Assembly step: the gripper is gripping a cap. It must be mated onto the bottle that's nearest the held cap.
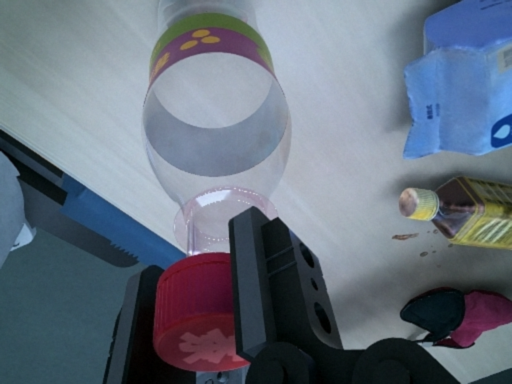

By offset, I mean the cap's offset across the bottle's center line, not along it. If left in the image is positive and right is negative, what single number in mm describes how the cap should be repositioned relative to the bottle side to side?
-4.8 mm

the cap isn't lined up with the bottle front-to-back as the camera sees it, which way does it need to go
back, away from the camera

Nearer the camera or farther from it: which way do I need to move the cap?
Farther from it.
